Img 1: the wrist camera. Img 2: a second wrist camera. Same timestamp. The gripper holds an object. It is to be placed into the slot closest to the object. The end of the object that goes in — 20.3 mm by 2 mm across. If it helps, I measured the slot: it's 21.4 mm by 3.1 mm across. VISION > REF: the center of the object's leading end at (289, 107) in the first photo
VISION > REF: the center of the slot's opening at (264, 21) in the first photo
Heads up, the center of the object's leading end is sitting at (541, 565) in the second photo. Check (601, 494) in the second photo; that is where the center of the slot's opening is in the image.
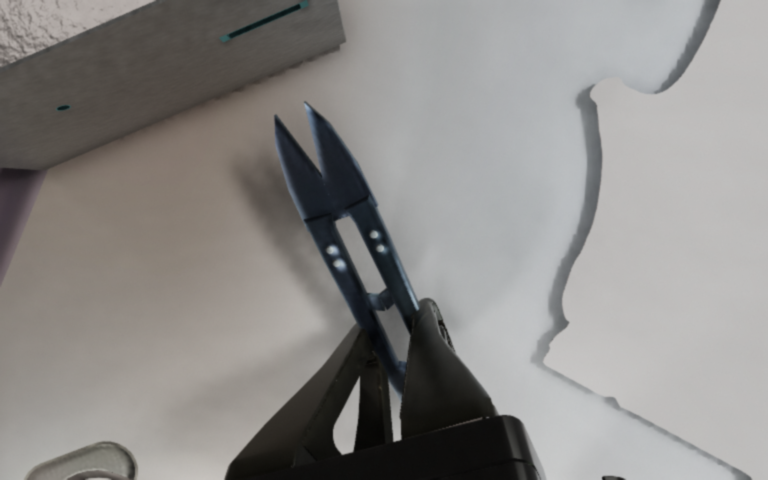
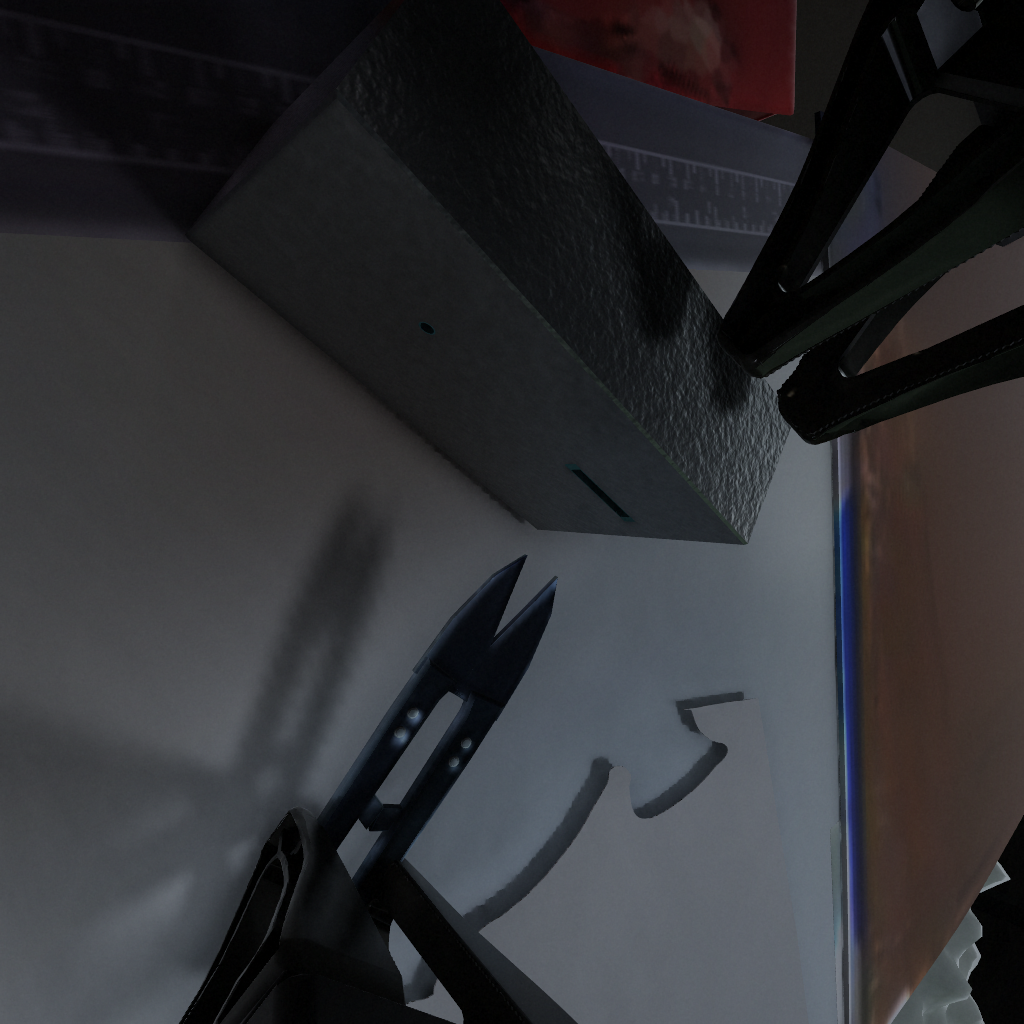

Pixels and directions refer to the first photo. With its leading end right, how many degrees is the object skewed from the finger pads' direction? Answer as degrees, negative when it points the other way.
0.3
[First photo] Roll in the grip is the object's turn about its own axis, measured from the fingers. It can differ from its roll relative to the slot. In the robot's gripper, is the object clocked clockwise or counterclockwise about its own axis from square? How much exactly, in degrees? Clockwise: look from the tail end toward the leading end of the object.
counterclockwise, 1.2 degrees
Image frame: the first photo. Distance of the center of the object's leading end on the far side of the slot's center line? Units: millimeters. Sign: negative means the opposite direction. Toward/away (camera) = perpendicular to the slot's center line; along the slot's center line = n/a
5.2
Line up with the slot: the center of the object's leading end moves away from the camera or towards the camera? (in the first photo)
towards
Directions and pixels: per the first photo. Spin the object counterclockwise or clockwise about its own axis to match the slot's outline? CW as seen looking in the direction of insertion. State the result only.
clockwise
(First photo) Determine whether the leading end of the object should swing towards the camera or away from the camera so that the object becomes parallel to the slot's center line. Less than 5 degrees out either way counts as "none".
away
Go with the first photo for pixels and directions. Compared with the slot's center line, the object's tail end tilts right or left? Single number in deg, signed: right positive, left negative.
2.7
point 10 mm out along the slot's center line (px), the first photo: (279, 56)
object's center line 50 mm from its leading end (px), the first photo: (360, 254)
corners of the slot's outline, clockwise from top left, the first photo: (226, 35), (299, 3), (301, 8), (230, 38)
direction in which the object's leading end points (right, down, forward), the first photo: [-0.39, -0.86, -0.34]
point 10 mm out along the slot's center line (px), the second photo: (585, 528)
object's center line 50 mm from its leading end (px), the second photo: (422, 745)
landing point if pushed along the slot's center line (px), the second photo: (578, 486)
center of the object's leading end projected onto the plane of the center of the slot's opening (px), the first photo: (257, 32)
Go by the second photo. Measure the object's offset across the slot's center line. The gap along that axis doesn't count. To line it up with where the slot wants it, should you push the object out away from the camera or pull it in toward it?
Pull in
